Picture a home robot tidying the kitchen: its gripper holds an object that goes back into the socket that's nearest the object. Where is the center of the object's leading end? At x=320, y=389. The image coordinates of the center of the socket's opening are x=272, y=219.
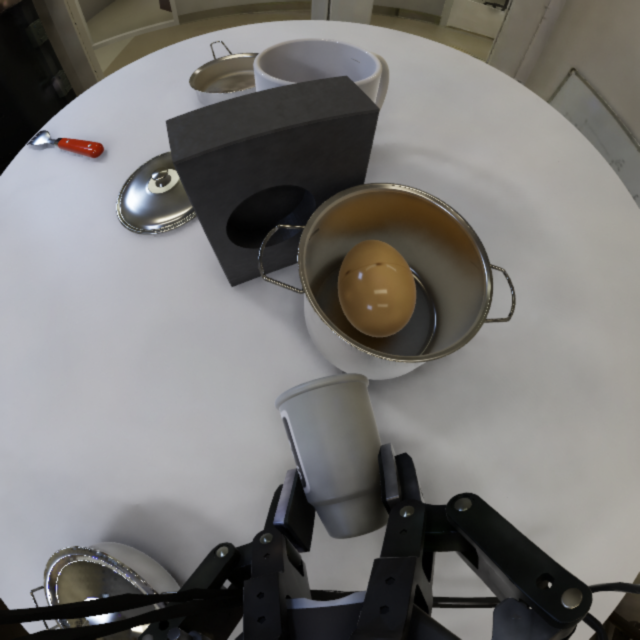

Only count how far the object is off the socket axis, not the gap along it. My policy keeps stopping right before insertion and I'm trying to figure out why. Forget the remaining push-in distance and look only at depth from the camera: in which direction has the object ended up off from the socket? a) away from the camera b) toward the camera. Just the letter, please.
a

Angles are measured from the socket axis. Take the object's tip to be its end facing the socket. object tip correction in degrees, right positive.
-7

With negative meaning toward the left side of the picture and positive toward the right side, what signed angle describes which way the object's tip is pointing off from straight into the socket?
+7°

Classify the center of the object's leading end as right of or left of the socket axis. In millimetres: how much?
Left, 10.6 mm

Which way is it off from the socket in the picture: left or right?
Left

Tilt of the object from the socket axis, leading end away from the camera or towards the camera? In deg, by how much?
Away, 10°

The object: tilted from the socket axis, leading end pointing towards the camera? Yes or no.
No

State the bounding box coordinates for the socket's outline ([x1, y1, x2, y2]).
[226, 185, 315, 248]

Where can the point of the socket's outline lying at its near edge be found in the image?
x=261, y=190

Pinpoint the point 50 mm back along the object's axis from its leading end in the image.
x=349, y=490

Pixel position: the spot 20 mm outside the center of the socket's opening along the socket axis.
x=285, y=249

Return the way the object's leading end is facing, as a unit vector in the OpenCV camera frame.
[-0.26, -0.86, 0.45]

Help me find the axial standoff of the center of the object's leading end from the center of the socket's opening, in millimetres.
86.7 mm

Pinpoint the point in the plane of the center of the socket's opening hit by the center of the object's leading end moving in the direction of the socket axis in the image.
x=261, y=245

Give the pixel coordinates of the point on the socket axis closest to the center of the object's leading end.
x=340, y=376
